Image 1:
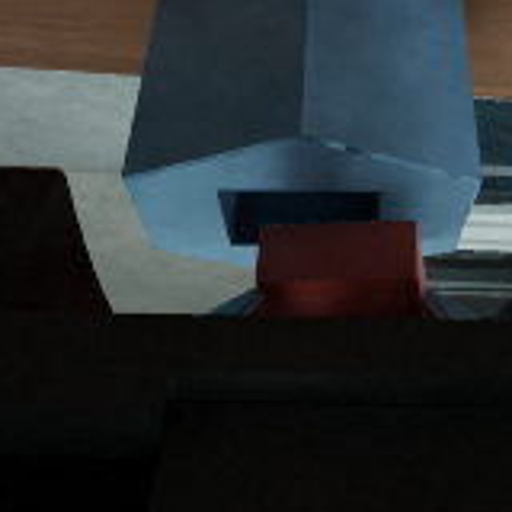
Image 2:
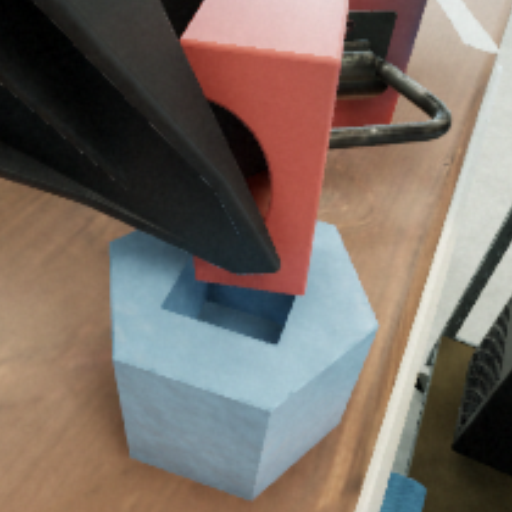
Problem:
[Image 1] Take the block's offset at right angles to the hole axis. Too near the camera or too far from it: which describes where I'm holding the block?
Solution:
Too far from it.
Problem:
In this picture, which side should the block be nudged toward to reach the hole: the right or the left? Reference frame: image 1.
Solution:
It should be nudged toward the left.
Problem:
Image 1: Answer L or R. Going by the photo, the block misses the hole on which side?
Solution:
R
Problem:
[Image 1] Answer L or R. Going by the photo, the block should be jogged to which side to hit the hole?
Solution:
L
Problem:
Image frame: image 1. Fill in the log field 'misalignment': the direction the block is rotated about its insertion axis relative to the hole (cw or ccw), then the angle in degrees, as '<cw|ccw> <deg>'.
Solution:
ccw 9
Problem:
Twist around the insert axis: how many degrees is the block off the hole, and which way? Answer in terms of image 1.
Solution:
9°, counterclockwise
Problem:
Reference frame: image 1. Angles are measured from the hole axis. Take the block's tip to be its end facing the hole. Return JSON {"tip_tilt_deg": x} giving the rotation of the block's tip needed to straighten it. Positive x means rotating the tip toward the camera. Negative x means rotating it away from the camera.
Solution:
{"tip_tilt_deg": 3}
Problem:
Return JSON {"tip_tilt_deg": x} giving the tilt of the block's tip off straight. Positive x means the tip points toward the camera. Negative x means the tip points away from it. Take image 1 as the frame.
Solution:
{"tip_tilt_deg": -3}
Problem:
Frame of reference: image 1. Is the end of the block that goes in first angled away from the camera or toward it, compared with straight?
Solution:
away
